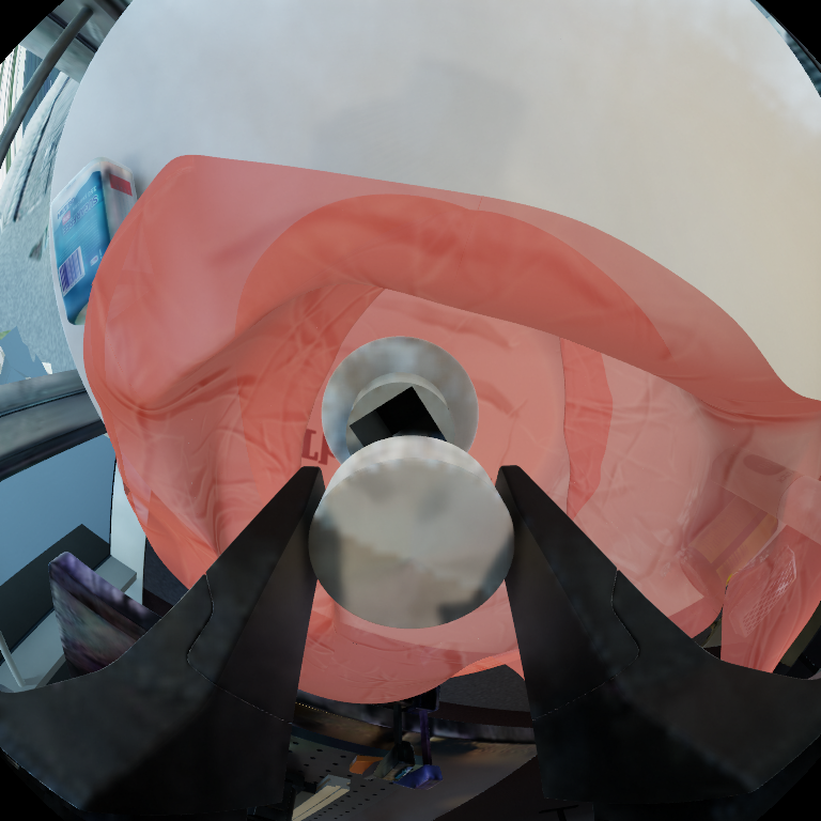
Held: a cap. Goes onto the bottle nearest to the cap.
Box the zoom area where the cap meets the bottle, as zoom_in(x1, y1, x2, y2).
zoom_in(180, 290, 530, 640)
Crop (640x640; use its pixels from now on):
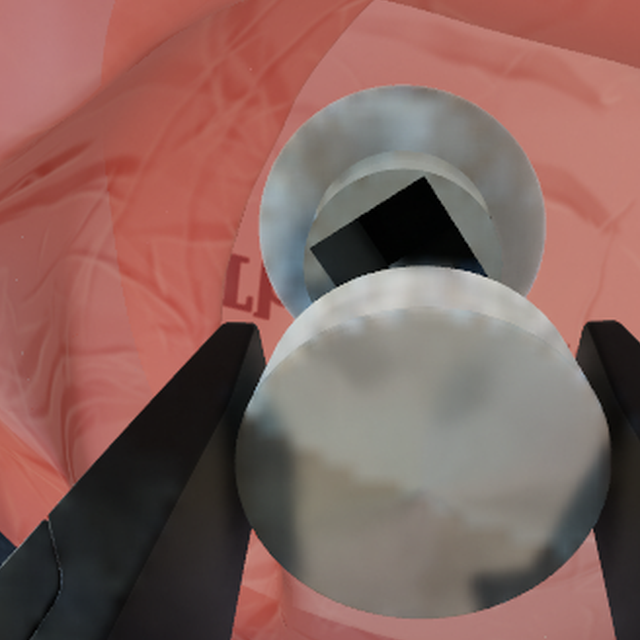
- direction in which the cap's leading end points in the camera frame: [-0.02, -0.20, 0.98]
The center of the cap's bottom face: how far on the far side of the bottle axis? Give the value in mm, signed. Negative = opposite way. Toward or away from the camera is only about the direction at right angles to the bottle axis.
11.6
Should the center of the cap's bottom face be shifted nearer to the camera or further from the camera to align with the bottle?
nearer
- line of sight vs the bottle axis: 15.6°
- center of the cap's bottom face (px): (421, 422)
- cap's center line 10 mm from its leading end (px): (423, 466)
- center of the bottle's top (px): (402, 268)
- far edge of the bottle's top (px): (405, 361)
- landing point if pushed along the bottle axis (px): (417, 338)
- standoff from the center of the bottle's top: 28.1 mm
